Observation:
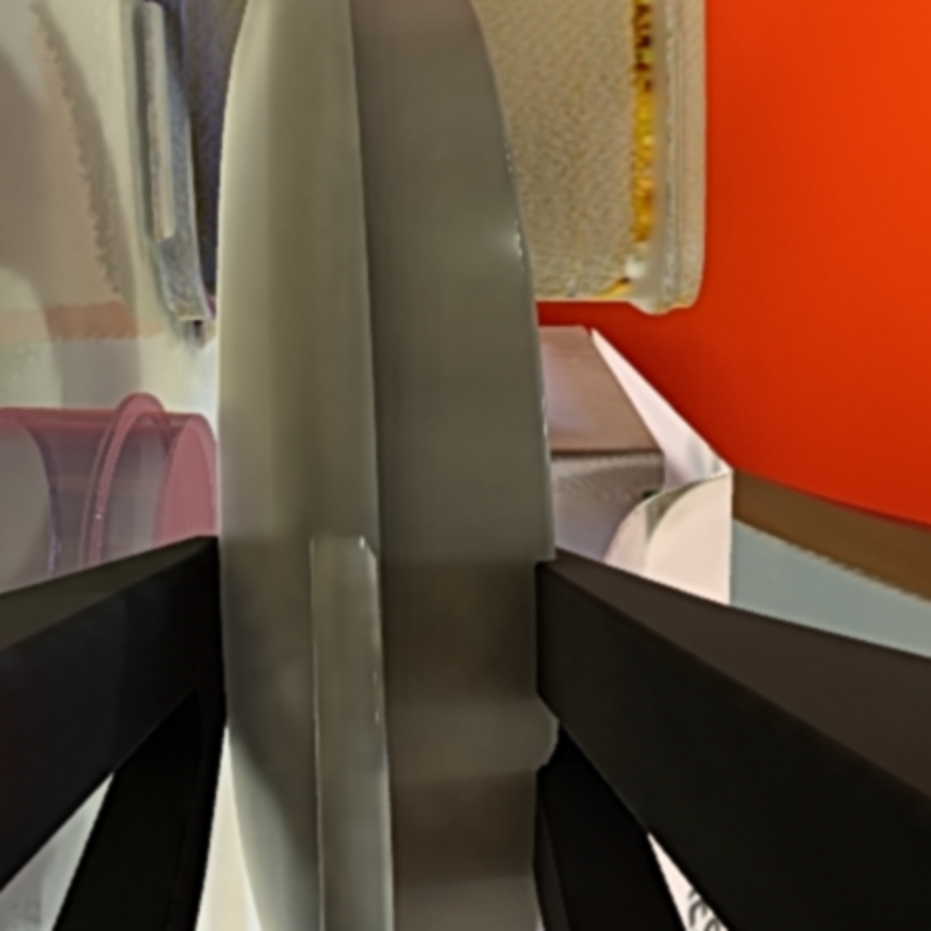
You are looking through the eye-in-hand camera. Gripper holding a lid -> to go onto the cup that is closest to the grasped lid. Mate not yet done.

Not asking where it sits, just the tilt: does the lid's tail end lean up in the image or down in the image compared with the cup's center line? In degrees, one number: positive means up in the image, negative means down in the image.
1

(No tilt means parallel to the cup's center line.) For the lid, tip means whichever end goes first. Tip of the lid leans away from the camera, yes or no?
No

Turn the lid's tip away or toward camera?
away

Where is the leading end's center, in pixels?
[248, 422]

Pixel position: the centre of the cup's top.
[197, 560]

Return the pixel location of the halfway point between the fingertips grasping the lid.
[365, 606]

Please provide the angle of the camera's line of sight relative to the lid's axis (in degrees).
87 degrees

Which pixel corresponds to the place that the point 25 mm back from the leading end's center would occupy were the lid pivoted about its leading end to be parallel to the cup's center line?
[429, 420]

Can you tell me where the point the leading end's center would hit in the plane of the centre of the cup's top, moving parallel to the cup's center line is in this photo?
[194, 423]
